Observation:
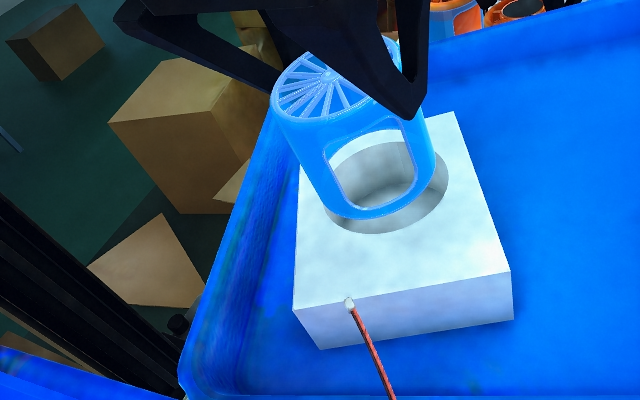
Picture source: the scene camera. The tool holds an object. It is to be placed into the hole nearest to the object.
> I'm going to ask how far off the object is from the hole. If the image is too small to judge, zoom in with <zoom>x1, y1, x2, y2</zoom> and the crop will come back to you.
<zoom>230, 10, 500, 280</zoom>
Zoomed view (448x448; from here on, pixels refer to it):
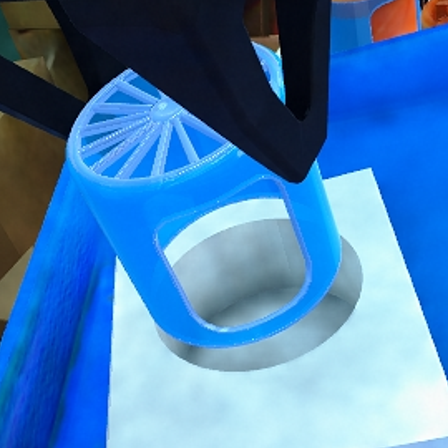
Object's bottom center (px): x=239, y=266
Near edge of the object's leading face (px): x=263, y=339
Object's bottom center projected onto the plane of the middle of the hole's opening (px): x=249, y=296

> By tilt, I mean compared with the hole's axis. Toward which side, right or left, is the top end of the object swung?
left

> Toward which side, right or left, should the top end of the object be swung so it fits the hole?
right

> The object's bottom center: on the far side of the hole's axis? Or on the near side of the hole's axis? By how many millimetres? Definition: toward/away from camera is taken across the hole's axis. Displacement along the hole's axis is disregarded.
Near side, 2.4 mm

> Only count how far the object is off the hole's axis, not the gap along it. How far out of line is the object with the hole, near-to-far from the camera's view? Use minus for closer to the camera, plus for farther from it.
-2.4 mm
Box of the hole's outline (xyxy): [153, 218, 363, 371]
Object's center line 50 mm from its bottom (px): x=176, y=122

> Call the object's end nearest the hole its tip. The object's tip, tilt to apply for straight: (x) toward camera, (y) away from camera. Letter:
x
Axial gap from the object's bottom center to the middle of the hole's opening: 11.9 mm
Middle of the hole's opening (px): x=253, y=288
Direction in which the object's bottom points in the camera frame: [0.37, 0.62, 0.69]
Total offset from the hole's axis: 3.0 mm
